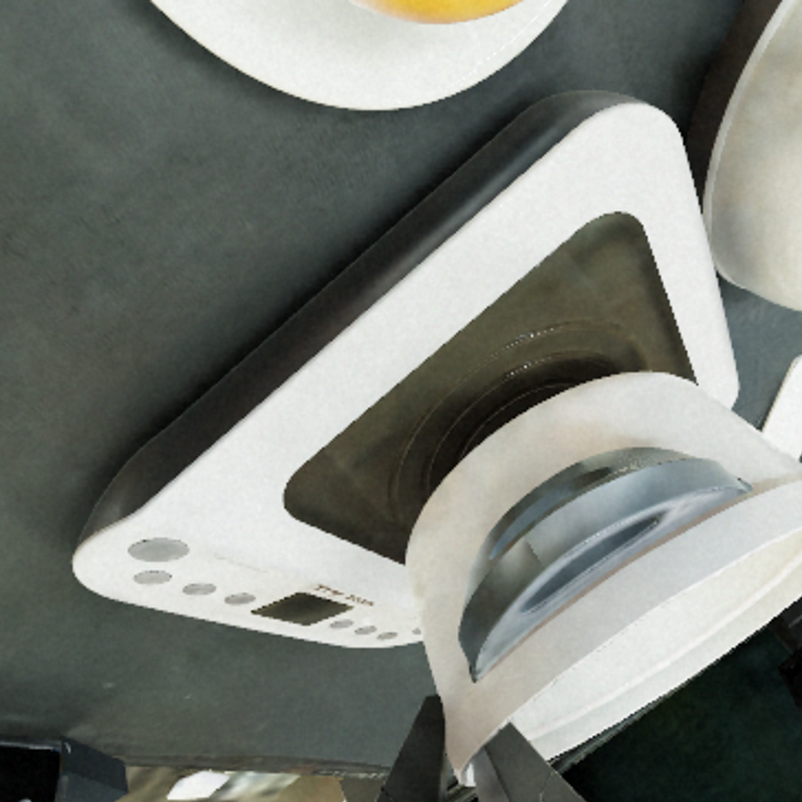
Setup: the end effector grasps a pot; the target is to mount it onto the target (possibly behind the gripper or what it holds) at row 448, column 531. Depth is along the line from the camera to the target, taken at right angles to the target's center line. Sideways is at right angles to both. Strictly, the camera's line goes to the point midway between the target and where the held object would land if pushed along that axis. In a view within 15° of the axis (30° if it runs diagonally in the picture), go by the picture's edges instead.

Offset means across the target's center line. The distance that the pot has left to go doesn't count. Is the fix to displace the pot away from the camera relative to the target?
No

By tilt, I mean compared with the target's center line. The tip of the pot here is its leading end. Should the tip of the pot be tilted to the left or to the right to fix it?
The tip should be tilted to the left.

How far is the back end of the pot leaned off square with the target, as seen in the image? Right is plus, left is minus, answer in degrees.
-2°

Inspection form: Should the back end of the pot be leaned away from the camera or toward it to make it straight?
The back end should be leaned 3° toward the camera.
